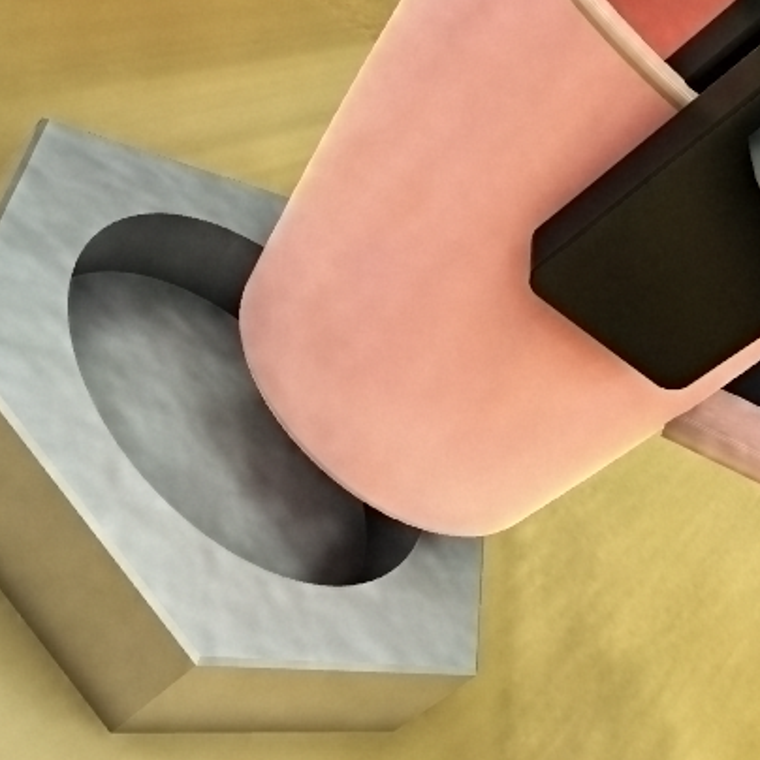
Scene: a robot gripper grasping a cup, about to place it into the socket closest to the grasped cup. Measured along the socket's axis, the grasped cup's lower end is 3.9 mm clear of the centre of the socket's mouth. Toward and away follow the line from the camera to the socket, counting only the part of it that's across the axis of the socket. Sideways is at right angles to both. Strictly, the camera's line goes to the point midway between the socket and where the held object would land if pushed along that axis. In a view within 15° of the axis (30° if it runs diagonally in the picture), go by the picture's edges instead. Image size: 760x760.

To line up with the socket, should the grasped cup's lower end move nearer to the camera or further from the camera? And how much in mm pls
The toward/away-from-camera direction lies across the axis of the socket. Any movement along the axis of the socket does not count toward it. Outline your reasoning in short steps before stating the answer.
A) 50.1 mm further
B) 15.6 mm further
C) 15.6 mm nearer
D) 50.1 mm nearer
Leading end at (388,395), socket at (260,391)
Gap along the axis ≈ 3.9 mm
Pushed straight in, it lands at (369,411)
Its miss has a component of 67.9 px further from the camera
Scale that way ≈ 4.34 px/mm
Offset = 67.9 / 4.34 = 15.6 mm
So: C
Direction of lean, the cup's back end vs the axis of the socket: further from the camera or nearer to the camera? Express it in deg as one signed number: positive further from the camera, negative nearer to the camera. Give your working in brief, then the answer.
If it were straight, the cup would be seen about 58° from end-on
It's seen about 57° from end-on
Its back end leans 58 - 57 = 1° nearer to the camera, so its leading end points further from the camera
So: -1
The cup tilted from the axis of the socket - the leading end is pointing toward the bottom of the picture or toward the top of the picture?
Down
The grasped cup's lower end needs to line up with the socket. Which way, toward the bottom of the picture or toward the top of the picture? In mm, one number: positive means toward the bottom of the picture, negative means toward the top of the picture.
-11.2
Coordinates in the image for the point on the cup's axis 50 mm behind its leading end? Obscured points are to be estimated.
(637,123)
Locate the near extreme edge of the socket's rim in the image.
(147,482)
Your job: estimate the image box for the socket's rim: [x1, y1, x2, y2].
[67, 213, 426, 585]
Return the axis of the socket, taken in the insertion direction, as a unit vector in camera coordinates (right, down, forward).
[-0.66, 0.54, 0.53]
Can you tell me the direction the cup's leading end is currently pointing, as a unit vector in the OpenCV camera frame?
[-0.58, 0.61, 0.54]
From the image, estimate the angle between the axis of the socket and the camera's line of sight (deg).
55°
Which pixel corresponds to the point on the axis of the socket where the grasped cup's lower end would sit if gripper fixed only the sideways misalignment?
(279,373)
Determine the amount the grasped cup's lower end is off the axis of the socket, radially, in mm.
19.2 mm
